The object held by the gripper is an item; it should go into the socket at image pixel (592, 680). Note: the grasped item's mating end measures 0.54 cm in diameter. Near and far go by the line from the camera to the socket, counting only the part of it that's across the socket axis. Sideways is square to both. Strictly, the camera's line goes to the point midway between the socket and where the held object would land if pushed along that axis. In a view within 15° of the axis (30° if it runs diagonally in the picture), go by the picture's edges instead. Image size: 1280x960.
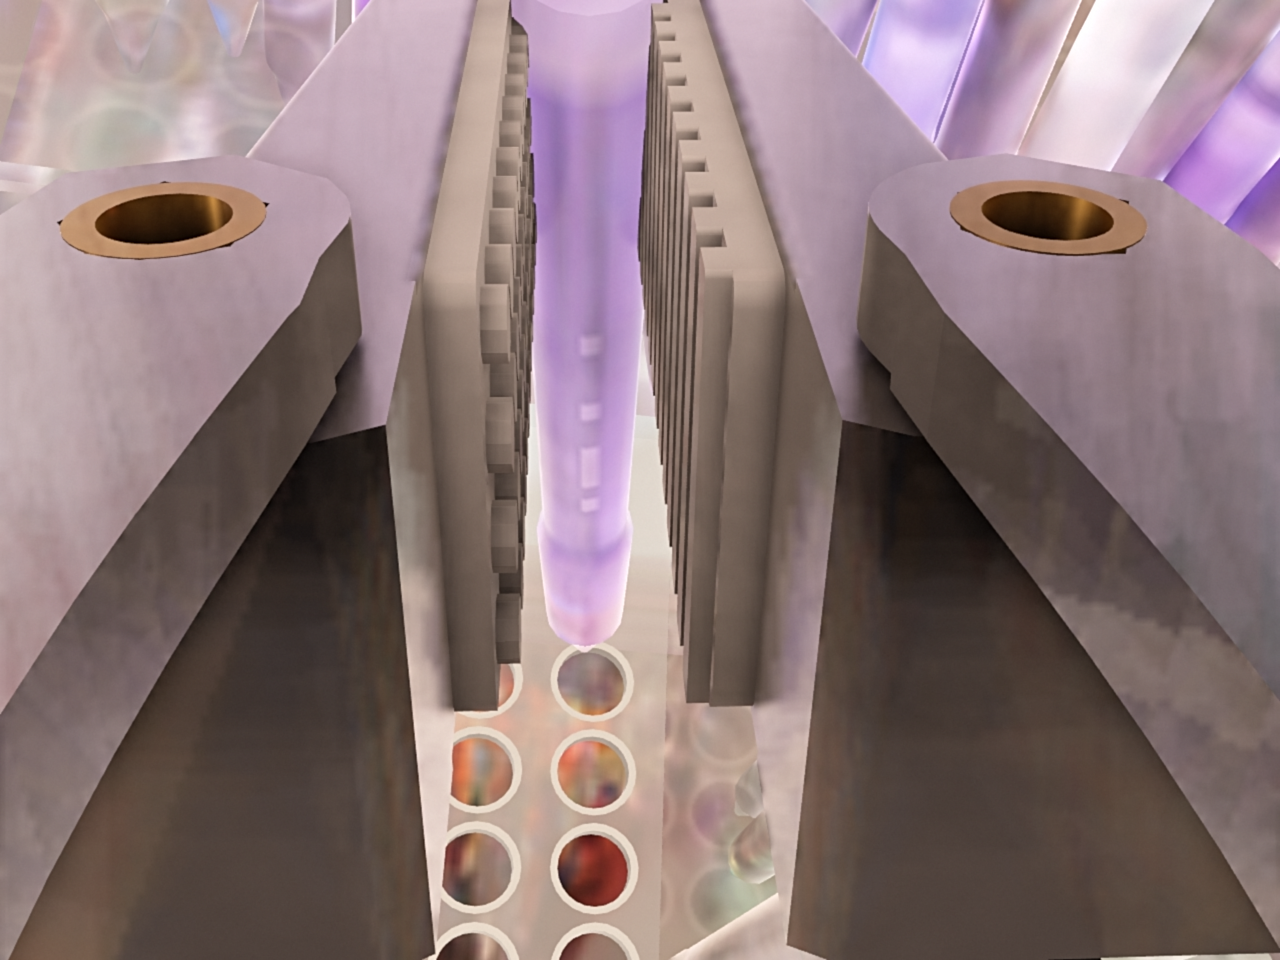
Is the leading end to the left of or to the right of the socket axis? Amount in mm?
left, 3.4 mm
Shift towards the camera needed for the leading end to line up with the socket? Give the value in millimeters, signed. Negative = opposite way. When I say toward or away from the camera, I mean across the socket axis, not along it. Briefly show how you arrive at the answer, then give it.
Leading end at (584, 647), socket at (592, 680)
Gap along the axis ≈ 25.2 mm
Pushed straight in, it lands at (561, 696)
Its miss has a component of 28.6 px nearer to the camera
Scale that way ≈ 5.89 px/mm
Offset = 28.6 / 5.89 = 4.9 mm
=> -4.9
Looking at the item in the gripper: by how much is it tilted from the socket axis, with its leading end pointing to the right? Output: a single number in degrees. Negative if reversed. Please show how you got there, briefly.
Leading end at (584, 647)
50 mm back along its center line: (585, 507)
If it were straight, that would be at (649, 510)
The difference has a component of 59.0 px to the left
At about 8.72 px/mm, that's 59.0 / 8.72 = 6.8 mm
Its tail end leans asin(6.8 / 50) = 8° that way, so its leading end points to the right
=> 8
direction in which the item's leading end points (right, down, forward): [-0.04, 0.43, 0.90]
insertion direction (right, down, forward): [-0.18, 0.42, 0.89]
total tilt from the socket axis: 9°
